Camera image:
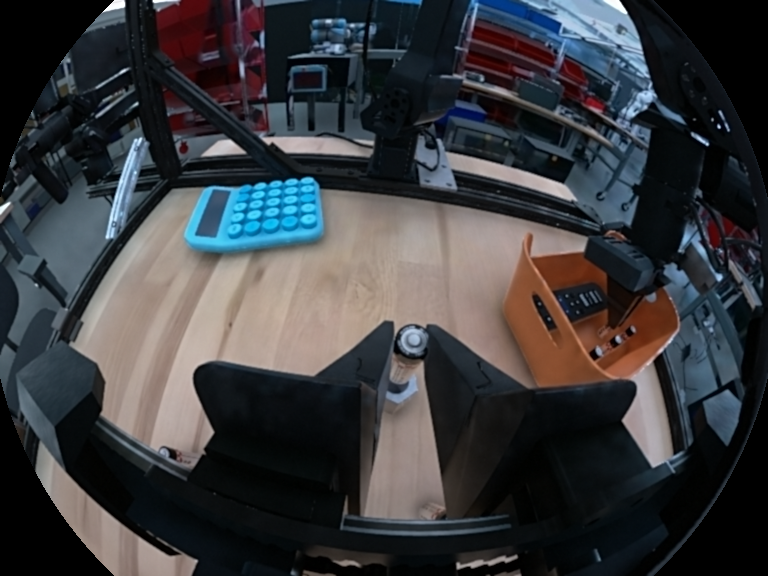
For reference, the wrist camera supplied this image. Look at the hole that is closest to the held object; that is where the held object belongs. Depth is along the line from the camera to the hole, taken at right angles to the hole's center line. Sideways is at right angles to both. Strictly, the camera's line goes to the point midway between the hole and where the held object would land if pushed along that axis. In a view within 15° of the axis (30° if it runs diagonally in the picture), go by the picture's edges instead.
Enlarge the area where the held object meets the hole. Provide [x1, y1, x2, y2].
[320, 310, 460, 450]
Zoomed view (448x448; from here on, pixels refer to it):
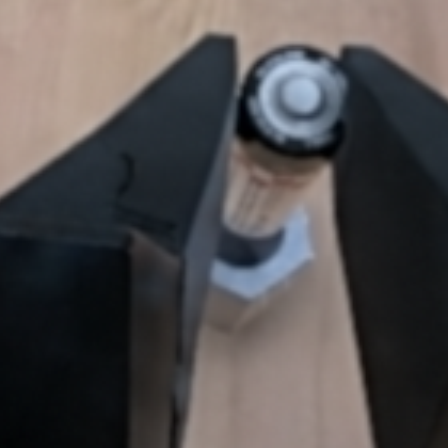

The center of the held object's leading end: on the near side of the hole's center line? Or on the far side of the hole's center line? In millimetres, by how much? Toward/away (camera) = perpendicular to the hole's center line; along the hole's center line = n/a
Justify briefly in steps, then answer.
Leading end at (255, 196), hole at (242, 227)
Gap along the axis ≈ 24.8 mm
Pushed straight in, it lands at (234, 239)
Its miss has a component of 13.8 px to the near side
Scale that way ≈ 4.8 px/mm
Offset = 13.8 / 4.8 = 2.9 mm
Answer: near side, 2.9 mm

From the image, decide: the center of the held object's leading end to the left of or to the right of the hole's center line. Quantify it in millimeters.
left, 0.4 mm

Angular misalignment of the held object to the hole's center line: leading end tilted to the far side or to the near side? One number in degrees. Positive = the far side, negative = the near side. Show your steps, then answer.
Leading end at (255, 196)
50 mm back along its center line: (301, 94)
If it were straight, that would be at (321, 52)
The difference has a component of 44.8 px to the near side
At about 7.34 px/mm, that's 44.8 / 7.34 = 6.1 mm
Its top leans asin(6.1 / 50) = 7° that way, so its leading end points to the far side
Answer: 7
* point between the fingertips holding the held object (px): (293, 84)
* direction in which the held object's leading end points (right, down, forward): [-0.05, 0.52, 0.85]
